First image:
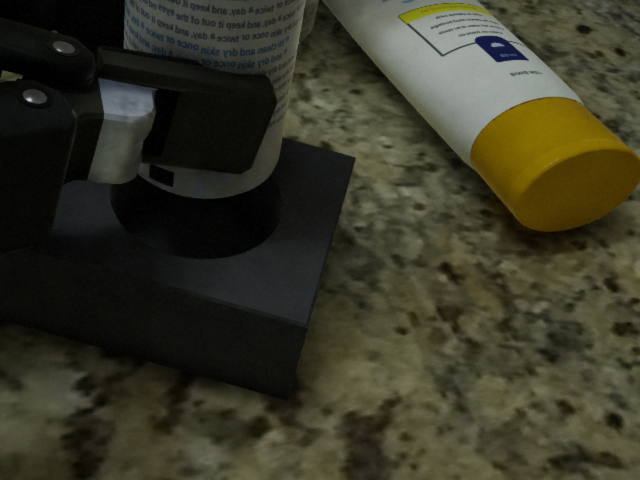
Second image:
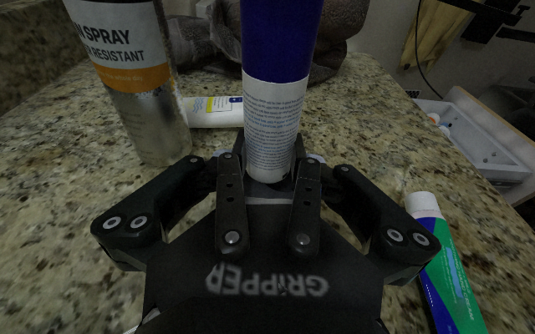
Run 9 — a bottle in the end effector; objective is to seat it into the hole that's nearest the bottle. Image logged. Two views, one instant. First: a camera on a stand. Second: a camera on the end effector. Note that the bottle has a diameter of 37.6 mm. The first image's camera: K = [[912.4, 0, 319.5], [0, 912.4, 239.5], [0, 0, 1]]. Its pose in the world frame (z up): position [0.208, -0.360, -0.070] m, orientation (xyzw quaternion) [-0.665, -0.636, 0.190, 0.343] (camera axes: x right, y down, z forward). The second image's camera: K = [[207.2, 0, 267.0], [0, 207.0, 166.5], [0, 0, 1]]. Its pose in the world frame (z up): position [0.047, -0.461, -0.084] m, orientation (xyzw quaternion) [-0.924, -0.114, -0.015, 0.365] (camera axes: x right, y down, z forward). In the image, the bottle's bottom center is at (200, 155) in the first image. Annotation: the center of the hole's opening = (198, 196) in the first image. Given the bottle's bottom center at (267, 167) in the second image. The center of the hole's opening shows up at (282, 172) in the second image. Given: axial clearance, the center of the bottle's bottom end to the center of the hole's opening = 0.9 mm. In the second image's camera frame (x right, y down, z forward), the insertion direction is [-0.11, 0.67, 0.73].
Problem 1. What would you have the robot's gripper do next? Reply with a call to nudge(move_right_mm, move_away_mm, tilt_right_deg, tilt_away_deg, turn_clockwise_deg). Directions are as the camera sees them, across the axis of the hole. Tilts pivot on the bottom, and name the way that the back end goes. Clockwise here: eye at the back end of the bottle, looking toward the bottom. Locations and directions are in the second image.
nudge(13.5, -1.2, 3, 1, 0)
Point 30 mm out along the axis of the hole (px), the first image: (210, 91)
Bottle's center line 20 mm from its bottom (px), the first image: (207, 85)
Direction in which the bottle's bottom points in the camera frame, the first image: [-0.16, 0.74, 0.66]
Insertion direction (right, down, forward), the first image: [-0.18, 0.70, 0.69]
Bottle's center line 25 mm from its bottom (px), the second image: (269, 146)
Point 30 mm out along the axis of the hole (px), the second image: (289, 146)
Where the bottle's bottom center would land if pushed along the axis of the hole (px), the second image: (267, 168)
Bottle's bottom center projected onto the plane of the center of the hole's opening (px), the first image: (200, 158)
